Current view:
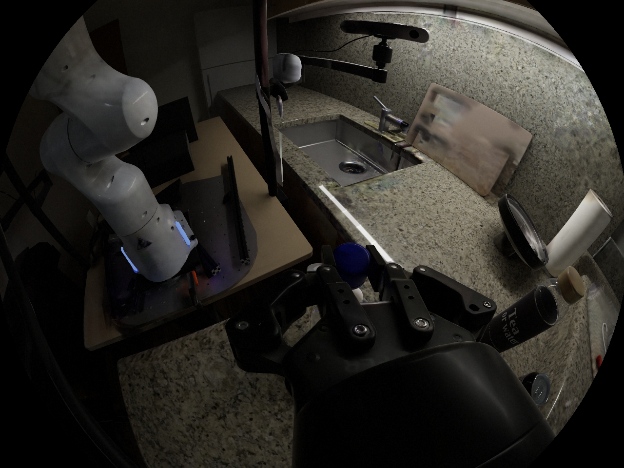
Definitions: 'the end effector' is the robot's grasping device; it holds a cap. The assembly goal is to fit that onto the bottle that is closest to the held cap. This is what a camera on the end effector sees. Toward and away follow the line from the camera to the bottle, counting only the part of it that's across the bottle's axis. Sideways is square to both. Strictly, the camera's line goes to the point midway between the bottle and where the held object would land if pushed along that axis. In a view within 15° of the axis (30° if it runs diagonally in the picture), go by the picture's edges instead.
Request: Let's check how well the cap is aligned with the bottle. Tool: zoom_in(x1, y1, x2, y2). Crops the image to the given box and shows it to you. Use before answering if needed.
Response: zoom_in(280, 220, 380, 320)
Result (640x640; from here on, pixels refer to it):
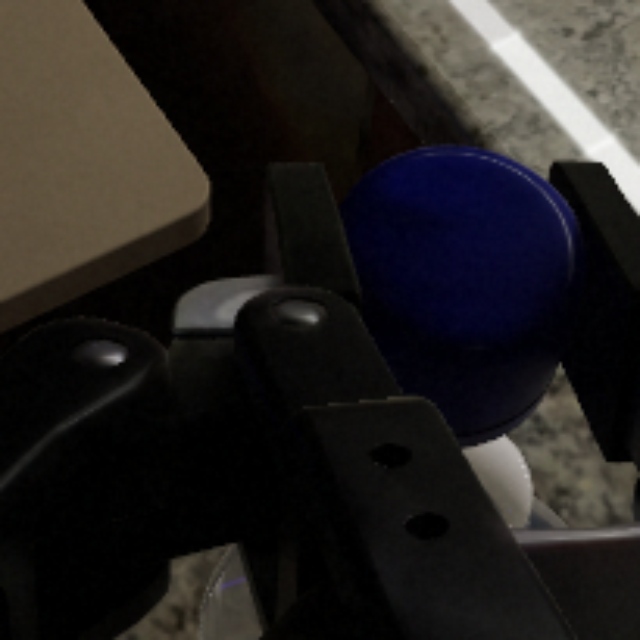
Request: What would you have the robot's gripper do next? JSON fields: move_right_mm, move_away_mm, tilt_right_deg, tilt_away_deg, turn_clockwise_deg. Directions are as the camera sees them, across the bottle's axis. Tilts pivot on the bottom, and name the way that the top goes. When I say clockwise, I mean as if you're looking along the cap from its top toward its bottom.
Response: {"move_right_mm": 7.6, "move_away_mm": -2.2, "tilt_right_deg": 1, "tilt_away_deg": 1, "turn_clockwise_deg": 0}
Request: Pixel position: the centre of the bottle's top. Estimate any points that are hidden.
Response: (447, 487)
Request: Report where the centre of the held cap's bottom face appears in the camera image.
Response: (437, 341)
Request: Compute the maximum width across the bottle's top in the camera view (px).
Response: 171 px
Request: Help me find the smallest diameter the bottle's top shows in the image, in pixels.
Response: 152 px
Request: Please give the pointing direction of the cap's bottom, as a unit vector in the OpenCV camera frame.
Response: [0.01, 0.64, 0.77]
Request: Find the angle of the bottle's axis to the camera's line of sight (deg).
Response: 26.6°
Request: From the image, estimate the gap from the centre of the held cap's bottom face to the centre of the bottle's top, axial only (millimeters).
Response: 33.5 mm
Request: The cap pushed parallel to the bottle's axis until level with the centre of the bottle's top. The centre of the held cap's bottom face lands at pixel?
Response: (402, 458)
